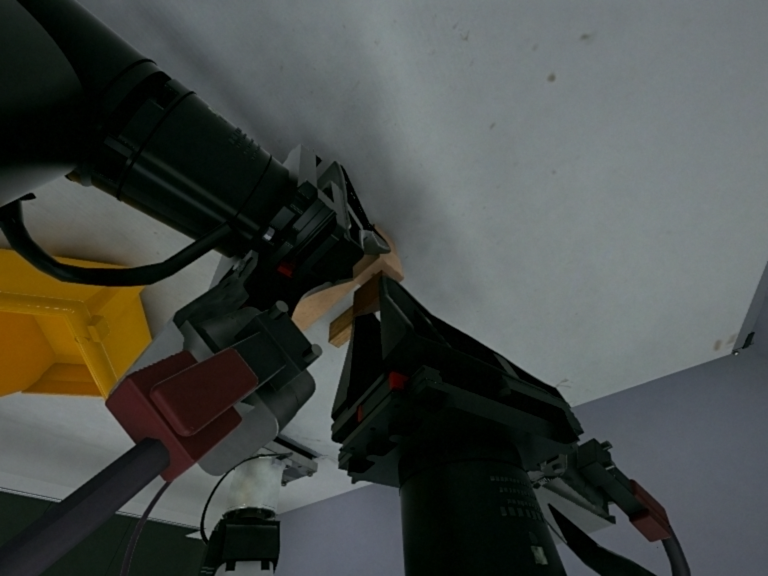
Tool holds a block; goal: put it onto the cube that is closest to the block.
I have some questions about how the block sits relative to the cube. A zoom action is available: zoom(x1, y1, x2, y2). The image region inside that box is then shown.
zoom(320, 220, 430, 330)
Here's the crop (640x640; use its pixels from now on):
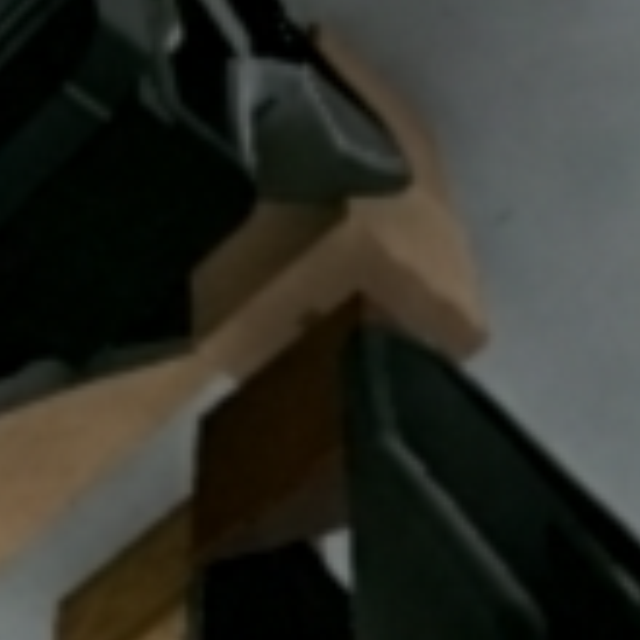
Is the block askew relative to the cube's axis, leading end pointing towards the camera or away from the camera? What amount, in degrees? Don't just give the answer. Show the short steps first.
If it were straight, the block would be seen about 39° from end-on
It's seen about 38° from end-on
Its tail end leans 39 - 38 = 1° towards the camera, so its leading end points away from the camera
So: away, 1°
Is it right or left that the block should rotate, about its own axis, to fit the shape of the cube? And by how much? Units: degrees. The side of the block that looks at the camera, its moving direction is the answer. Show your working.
Across its leading end, its midline runs from (268, 474) to (433, 349)
Matched to the cube, that would run from (269, 474) to (433, 349)
So it's rolled about 1° right
So: left, 1°
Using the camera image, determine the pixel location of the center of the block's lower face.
(349, 413)
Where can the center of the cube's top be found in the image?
(345, 347)
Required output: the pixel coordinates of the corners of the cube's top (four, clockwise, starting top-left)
(189, 352), (349, 214), (497, 342), (341, 466)
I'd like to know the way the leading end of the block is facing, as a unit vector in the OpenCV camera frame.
[-0.05, -0.61, 0.79]
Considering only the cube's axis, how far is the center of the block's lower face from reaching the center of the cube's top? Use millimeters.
14.8 mm
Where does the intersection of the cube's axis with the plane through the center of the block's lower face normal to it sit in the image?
(354, 413)
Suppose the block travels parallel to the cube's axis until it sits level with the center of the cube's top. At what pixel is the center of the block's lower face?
(339, 347)
